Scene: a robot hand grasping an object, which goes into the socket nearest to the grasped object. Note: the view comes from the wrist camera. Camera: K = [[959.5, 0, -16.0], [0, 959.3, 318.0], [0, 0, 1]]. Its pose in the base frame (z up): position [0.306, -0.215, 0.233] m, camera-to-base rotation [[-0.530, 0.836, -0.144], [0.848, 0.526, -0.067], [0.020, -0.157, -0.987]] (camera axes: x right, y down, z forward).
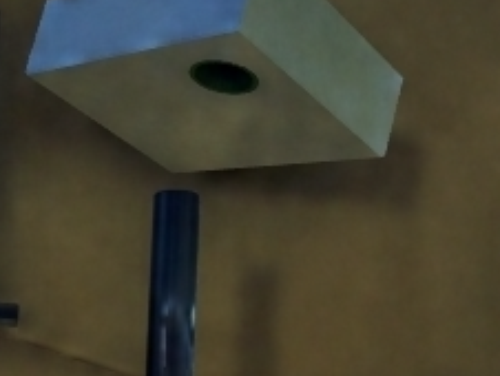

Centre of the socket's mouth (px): (223, 77)
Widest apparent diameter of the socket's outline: 61 px
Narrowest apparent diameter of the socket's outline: 27 px
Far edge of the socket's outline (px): (220, 90)
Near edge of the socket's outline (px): (227, 64)
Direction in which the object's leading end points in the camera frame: [0.06, -0.99, 0.10]
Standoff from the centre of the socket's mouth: 24.5 mm
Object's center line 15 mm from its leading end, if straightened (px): (155, 272)
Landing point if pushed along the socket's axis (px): (210, 71)

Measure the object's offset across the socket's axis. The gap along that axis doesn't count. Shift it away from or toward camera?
Away

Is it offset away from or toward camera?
Toward

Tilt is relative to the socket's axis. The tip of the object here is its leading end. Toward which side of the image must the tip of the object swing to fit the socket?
Right

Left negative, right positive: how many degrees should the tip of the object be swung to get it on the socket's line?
12.2°

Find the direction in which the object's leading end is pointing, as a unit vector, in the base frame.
[-0.88, -0.48, 0.06]

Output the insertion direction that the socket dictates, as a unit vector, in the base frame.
[-0.96, -0.27, 0.00]

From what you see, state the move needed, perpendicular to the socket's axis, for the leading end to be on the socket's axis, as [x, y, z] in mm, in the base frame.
[-0.8, 2.8, -1.0]

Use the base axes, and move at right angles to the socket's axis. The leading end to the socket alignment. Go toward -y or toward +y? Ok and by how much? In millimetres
2.8 mm +y

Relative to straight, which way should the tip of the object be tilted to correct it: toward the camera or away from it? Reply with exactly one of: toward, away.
away

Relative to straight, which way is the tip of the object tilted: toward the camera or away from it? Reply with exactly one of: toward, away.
toward

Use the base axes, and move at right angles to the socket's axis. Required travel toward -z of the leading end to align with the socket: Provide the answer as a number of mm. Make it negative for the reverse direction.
1.0
